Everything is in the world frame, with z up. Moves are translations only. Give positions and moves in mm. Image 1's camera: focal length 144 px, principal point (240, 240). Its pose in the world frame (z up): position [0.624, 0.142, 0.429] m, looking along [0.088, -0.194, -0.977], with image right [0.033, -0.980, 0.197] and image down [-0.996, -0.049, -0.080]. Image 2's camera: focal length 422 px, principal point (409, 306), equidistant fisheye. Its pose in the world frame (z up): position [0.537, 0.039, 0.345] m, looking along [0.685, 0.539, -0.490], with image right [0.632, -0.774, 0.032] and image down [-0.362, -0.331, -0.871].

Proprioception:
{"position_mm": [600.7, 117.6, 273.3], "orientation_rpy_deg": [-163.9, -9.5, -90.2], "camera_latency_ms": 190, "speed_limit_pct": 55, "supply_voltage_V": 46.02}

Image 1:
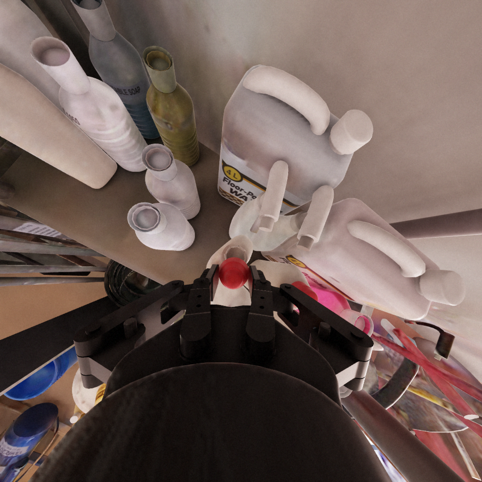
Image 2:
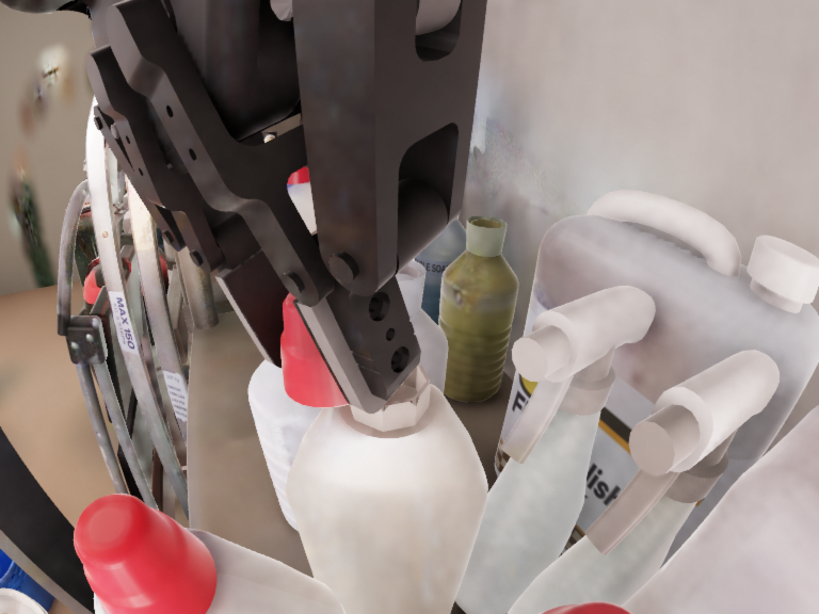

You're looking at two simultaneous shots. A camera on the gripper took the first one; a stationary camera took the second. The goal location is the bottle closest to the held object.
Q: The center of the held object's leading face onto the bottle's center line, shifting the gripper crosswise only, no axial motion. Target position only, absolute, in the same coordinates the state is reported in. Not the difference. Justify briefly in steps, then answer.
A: Now at [600.7, 117.6, 273.3]
Move by [17.8, -4.1, 0.0]
x: 600.7 + 17.8 = 618.5
y: 117.6 - 4.1 = 113.5
z: 273.3 + 0.0 = 273.3
Final answer: [618.5, 113.5, 273.3]
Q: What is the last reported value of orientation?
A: [-163.9, -9.5, -90.2]
